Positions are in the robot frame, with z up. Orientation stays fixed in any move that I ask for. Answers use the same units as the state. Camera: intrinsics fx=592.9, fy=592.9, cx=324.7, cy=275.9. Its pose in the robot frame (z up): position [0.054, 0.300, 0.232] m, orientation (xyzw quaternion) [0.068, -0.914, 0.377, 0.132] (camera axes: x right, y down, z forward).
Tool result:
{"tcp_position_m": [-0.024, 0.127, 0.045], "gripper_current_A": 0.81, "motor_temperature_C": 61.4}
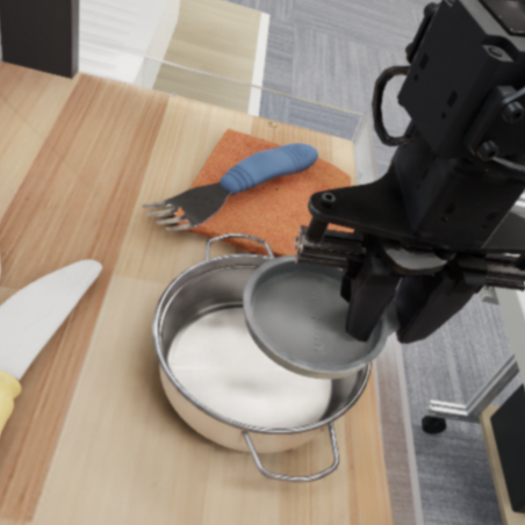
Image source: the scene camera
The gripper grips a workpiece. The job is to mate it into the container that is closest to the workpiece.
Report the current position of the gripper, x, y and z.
[-0.024, 0.127, 0.045]
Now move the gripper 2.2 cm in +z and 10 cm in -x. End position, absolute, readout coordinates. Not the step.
[-0.124, 0.127, 0.067]
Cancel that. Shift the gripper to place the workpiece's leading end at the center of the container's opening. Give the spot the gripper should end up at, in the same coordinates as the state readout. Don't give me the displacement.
[-0.007, 0.129, 0.034]
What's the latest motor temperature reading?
61.4 C
